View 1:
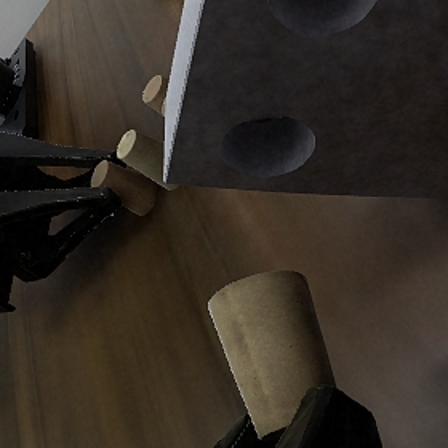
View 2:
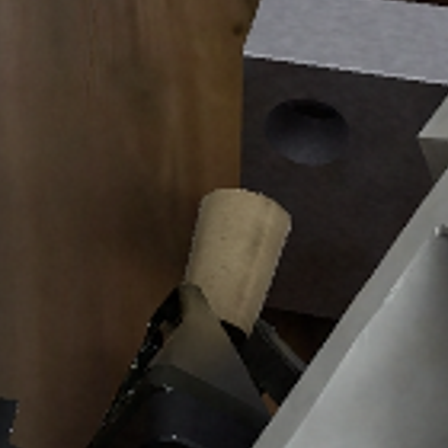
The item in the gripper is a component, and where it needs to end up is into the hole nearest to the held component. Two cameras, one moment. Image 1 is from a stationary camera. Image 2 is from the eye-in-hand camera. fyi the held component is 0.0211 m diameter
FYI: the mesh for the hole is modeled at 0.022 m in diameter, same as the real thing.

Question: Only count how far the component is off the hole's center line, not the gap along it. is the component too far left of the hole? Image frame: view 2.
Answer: yes

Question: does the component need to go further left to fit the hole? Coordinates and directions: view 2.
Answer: no

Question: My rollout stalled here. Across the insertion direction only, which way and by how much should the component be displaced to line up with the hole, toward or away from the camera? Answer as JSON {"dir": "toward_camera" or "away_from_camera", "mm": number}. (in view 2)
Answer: {"dir": "away_from_camera", "mm": 2.2}

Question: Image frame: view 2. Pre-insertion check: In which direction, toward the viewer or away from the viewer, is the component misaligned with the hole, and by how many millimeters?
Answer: Toward the viewer, 2.2 mm

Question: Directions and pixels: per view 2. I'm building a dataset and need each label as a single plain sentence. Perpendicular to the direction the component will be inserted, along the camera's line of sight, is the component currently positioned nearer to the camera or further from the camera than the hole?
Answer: It is positioned nearer to the camera.

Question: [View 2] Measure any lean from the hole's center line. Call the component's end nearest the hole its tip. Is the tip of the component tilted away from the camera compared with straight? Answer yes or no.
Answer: no
